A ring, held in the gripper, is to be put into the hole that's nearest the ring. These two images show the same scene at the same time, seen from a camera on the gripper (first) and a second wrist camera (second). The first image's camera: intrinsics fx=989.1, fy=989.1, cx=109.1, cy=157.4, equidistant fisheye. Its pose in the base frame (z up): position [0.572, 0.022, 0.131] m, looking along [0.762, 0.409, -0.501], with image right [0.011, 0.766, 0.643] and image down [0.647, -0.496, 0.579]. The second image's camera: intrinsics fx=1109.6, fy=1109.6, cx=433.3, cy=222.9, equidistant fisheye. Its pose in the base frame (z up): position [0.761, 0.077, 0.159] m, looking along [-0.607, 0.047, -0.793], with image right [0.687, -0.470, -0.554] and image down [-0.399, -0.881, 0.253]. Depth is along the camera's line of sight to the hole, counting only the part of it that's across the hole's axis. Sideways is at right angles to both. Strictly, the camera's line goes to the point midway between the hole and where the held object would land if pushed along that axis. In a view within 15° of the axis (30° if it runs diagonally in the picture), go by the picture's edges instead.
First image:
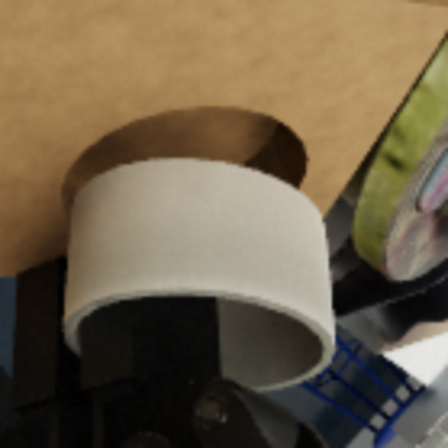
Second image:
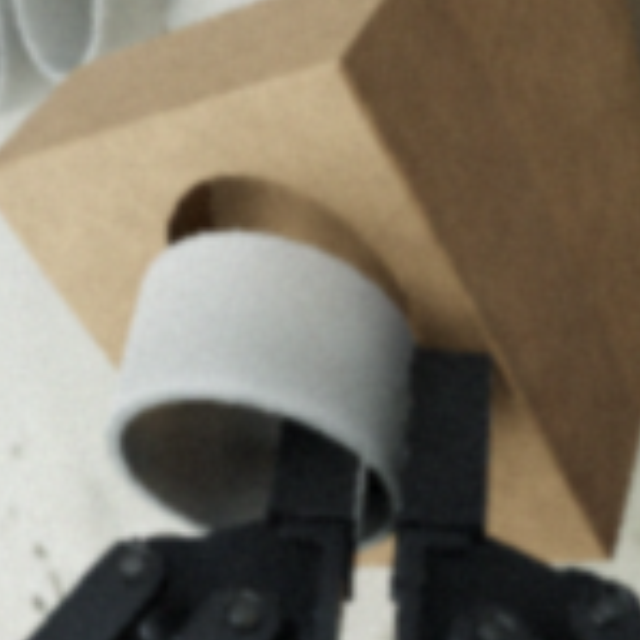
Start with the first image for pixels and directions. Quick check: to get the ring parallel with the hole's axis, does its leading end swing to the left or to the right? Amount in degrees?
Left, 16.4°

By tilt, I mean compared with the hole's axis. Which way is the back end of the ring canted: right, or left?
It's canted left.

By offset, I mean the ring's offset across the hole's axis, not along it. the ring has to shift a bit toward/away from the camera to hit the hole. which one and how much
toward, 2 mm

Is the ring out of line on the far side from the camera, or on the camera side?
On the far side from the camera, 2 mm.

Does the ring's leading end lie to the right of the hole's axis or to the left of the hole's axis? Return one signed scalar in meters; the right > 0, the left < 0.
0.000
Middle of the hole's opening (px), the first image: (189, 183)
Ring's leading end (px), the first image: (200, 224)
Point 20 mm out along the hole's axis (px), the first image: (236, 308)
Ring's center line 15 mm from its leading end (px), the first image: (201, 326)
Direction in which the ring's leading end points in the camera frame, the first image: [0.04, -0.80, 0.60]
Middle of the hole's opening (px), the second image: (290, 305)
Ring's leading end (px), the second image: (281, 334)
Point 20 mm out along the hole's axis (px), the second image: (215, 441)
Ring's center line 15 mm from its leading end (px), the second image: (261, 459)
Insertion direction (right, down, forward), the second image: [0.29, -0.62, 0.73]
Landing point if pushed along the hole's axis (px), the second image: (300, 299)
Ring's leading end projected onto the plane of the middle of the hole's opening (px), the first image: (188, 192)

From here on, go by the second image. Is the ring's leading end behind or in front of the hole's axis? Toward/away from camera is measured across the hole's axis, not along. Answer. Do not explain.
In front

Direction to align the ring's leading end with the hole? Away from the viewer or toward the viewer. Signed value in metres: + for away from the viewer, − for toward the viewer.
0.002
